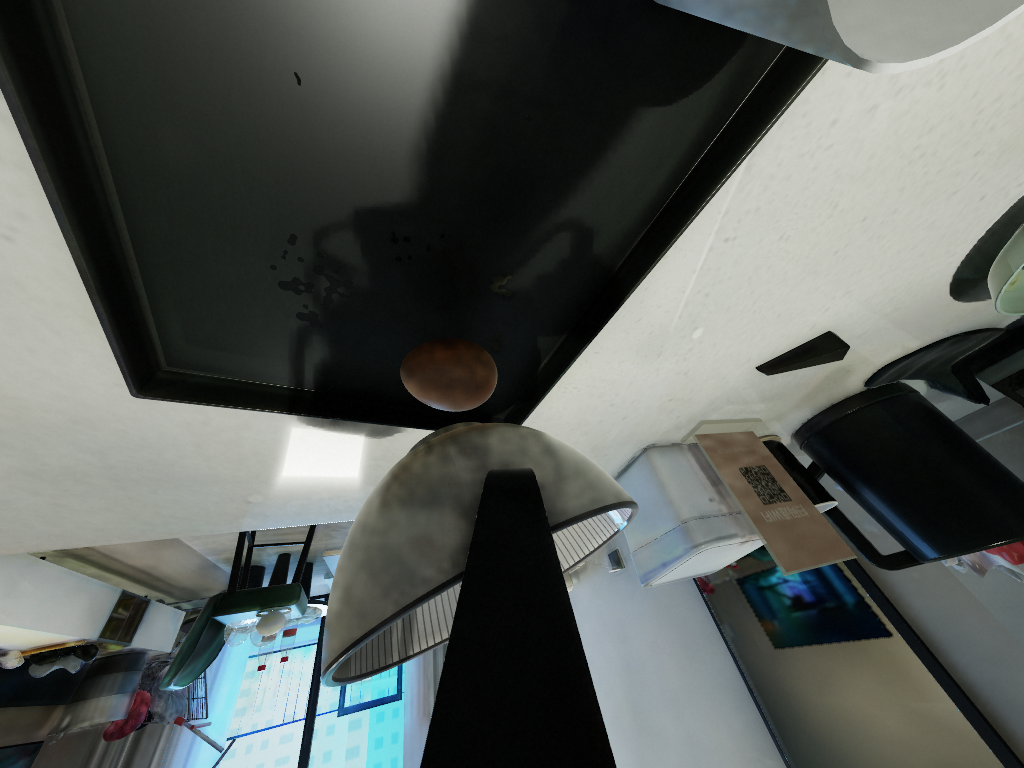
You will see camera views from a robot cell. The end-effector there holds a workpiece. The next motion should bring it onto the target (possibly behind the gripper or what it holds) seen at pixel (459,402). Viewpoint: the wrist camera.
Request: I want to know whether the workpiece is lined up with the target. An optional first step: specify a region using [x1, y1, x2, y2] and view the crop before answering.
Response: [370, 320, 580, 530]
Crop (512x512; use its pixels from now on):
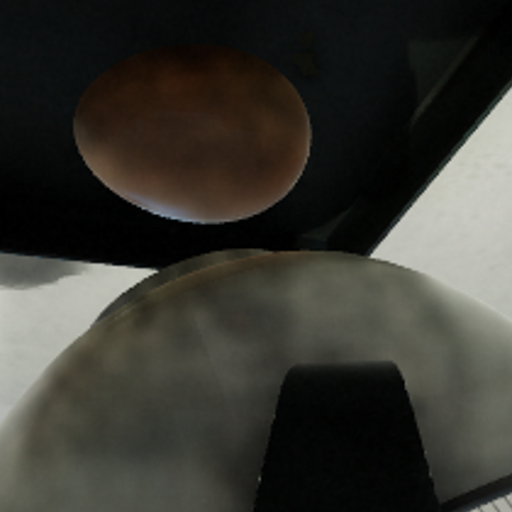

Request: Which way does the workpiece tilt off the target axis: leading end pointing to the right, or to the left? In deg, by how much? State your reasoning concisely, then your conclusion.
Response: Leading end at [197, 323]
30 mm back along its center line: [251, 461]
If it were straight, that would be at [209, 474]
The difference has a component of 42.9 px to the right
At about 5.81 px/mm, that's 42.9 / 5.81 = 7.4 mm
Its tail end leans asin(7.4 / 30) = 14° that way, so its leading end points to the left
So: 14° left
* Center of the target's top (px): [217, 201]
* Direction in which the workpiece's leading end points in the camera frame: [-0.43, -0.69, 0.58]
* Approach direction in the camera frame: [-0.19, -0.74, 0.64]
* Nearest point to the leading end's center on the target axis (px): [229, 317]
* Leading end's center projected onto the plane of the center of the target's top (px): [188, 206]
